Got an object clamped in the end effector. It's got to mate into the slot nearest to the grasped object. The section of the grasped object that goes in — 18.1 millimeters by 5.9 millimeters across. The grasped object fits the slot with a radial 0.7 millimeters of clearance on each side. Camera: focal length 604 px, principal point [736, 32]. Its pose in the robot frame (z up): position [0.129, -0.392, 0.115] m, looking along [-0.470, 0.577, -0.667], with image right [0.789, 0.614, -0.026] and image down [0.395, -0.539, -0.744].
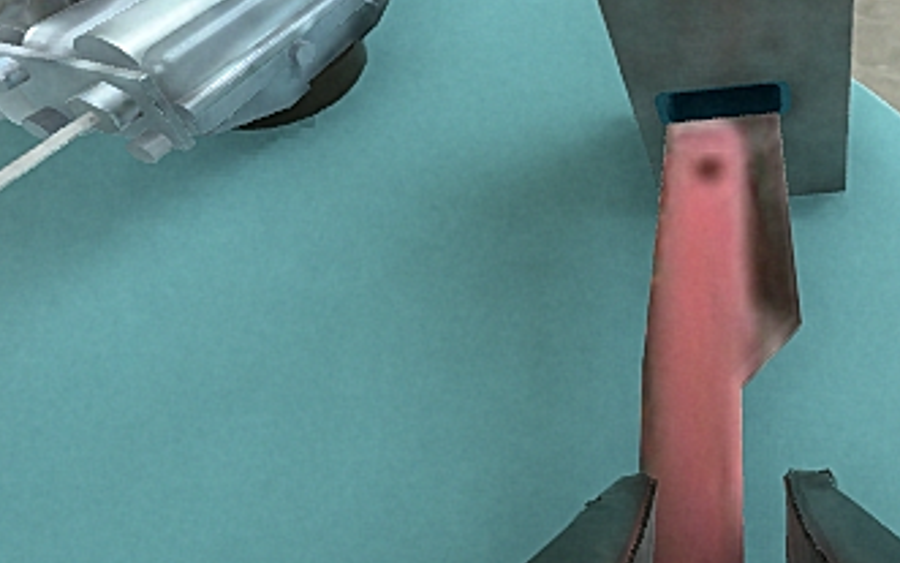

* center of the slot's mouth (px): [723, 103]
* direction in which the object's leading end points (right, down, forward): [-0.04, -0.75, 0.66]
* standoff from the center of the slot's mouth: 5.3 mm
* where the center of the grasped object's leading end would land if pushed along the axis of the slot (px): [722, 96]
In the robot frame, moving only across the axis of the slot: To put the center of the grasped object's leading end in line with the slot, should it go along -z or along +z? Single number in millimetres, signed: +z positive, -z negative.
-1.7
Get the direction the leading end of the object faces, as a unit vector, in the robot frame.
[-0.64, 0.76, 0.12]
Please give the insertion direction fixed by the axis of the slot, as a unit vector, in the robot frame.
[-0.65, 0.76, 0.00]
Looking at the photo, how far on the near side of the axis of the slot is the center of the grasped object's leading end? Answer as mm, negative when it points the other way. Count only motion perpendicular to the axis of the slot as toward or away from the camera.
1.7
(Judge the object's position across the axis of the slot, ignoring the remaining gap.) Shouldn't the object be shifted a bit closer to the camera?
No
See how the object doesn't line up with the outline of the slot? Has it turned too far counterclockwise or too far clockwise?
clockwise
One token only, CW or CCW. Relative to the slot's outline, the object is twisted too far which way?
CW
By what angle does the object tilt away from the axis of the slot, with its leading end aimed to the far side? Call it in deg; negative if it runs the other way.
-7
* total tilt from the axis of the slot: 7°
